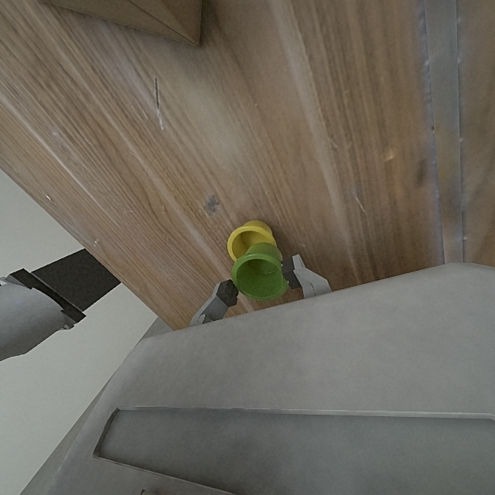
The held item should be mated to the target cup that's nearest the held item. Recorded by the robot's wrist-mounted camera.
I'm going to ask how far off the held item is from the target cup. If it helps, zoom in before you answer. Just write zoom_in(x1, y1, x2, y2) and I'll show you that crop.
zoom_in(210, 200, 310, 300)
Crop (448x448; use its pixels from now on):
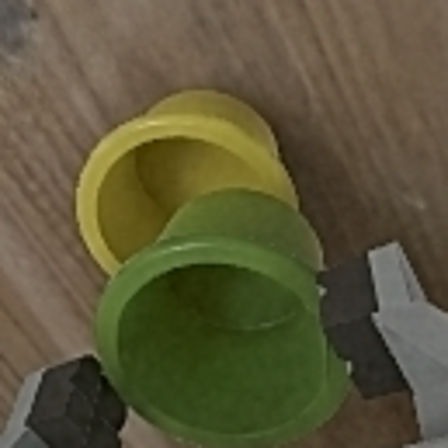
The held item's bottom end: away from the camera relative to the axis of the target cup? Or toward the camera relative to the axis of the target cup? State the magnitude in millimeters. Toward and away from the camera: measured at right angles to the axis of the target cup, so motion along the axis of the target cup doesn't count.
away, 4.6 mm
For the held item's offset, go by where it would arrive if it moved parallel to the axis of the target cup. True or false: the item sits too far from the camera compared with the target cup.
True
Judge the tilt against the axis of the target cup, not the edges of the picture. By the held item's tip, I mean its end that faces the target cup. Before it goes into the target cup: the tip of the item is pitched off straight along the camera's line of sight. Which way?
Away from the lens
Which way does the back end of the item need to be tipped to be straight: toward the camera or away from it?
The back end needs to be tipped away from the camera.
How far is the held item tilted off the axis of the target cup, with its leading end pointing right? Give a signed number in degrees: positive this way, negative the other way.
+1.5
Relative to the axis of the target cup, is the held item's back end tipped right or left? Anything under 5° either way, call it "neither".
neither
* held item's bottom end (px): (239, 261)
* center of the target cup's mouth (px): (183, 221)
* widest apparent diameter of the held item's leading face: 164 px
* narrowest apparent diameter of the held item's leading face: 140 px
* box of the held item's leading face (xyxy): [160, 187, 323, 329]
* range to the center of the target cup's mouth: 16.7 cm
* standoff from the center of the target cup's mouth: 4.1 mm
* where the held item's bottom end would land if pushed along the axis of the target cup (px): (241, 252)
